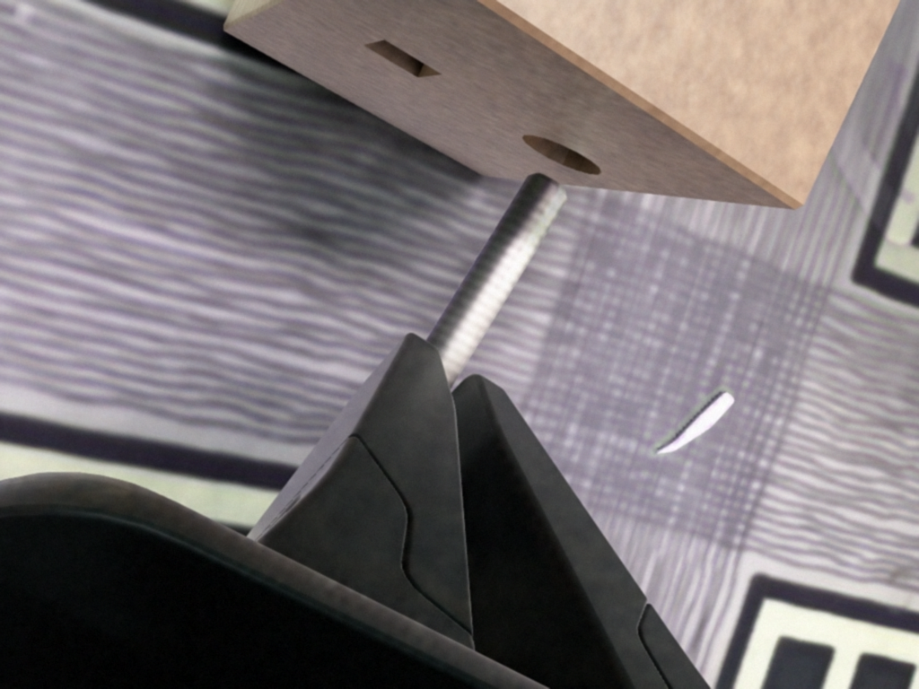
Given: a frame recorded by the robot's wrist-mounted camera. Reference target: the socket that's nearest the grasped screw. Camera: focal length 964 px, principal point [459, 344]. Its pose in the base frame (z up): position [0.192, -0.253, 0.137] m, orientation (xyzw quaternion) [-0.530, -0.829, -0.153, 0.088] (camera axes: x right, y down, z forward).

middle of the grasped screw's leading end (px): [550, 182]
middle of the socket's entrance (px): [561, 155]
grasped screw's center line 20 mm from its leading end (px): [461, 327]
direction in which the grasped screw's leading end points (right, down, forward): [0.53, -0.85, 0.03]
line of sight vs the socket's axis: 78°
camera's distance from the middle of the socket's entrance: 11.0 cm
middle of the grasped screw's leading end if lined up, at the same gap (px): [552, 174]
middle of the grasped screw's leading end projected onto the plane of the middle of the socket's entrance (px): [559, 164]
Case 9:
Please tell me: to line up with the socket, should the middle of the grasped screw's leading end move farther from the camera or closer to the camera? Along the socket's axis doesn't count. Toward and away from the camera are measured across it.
closer
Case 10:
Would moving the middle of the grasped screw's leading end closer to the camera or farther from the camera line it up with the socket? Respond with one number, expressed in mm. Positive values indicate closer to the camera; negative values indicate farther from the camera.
5
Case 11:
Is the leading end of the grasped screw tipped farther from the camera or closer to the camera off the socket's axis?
farther
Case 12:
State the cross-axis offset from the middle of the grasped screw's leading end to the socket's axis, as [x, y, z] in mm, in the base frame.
[0.0, -2.1, 4.9]
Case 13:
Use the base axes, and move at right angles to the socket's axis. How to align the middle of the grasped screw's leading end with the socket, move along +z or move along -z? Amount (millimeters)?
+z, 5 mm
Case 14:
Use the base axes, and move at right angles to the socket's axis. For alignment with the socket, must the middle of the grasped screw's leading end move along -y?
yes
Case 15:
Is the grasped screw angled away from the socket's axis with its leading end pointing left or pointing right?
right
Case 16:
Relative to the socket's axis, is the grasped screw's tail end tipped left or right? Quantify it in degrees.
left, 7°
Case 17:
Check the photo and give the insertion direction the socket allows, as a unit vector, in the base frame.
[-1.00, 0.00, 0.00]
